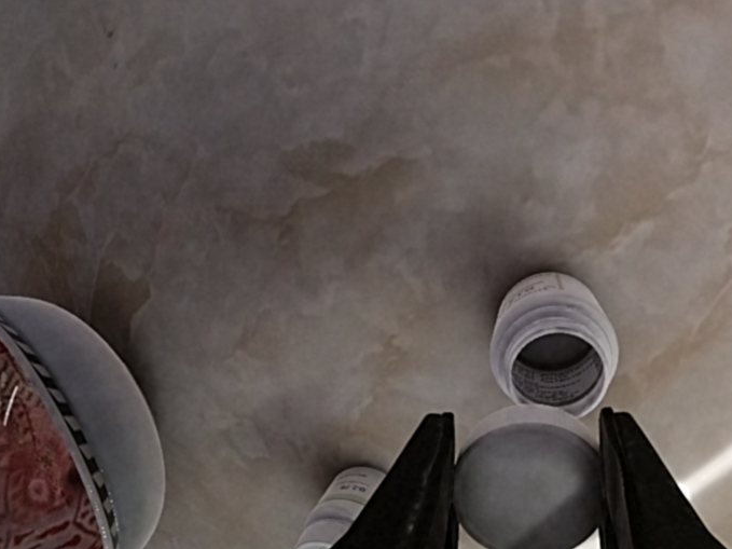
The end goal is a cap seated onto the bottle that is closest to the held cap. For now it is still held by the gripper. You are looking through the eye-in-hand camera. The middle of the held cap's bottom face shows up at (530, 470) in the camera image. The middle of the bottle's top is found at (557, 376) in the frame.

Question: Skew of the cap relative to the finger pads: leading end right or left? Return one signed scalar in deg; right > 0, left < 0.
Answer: 0

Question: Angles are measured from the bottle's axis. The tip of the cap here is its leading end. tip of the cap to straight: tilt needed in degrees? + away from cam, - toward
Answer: -7°

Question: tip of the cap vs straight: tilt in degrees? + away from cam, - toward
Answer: +7°

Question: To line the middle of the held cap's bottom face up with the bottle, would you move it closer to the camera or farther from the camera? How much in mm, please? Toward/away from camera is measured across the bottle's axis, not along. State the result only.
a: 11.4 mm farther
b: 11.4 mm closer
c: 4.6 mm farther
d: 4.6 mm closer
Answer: b

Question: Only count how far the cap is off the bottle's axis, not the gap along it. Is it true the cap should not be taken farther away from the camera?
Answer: Yes

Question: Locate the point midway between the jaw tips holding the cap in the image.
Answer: (529, 439)

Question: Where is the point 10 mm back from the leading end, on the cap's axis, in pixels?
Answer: (530, 490)

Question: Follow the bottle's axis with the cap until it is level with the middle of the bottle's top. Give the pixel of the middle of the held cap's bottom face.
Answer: (530, 422)
